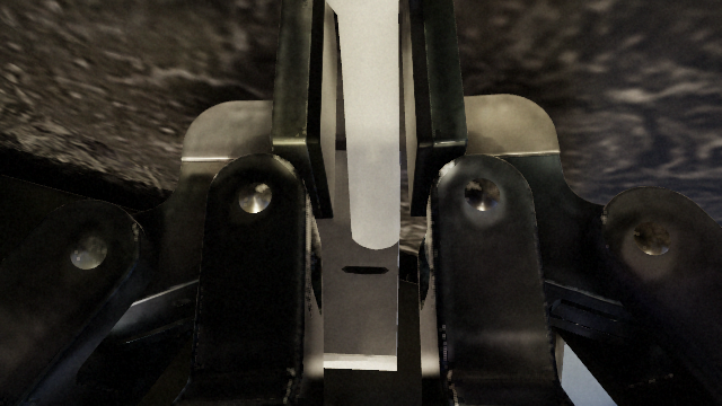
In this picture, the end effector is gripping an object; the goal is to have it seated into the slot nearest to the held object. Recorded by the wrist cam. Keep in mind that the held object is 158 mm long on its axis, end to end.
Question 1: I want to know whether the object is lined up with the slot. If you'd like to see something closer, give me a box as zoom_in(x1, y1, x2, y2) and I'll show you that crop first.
zoom_in(280, 140, 460, 320)
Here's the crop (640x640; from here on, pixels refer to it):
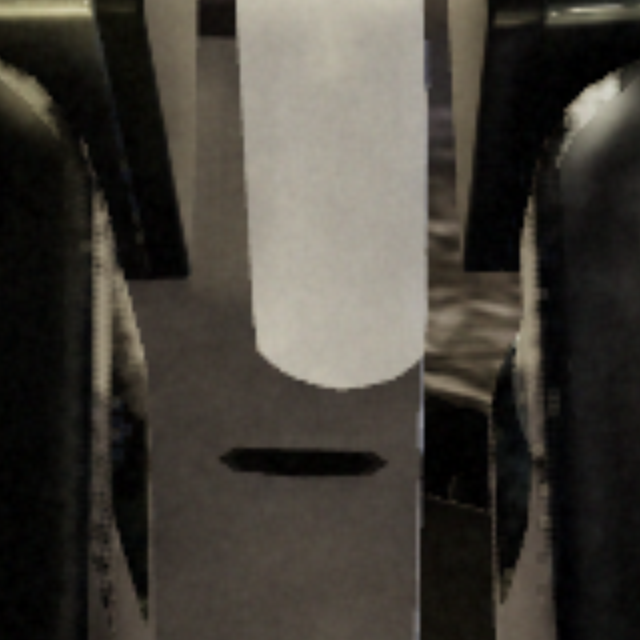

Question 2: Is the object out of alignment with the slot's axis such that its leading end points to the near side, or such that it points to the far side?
near side

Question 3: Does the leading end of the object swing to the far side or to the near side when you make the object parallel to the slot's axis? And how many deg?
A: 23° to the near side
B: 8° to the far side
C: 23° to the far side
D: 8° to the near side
B

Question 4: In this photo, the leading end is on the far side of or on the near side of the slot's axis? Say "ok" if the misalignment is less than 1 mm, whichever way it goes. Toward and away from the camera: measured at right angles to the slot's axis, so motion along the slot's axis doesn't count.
near side

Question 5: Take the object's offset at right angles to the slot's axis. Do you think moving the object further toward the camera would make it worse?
Yes
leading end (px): (343, 380)
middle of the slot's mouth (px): (302, 463)
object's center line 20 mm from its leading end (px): (332, 250)
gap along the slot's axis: 31.4 mm
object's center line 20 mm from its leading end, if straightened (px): (333, 286)
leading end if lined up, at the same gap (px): (281, 350)
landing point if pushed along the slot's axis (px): (355, 489)
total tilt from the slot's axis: 8°
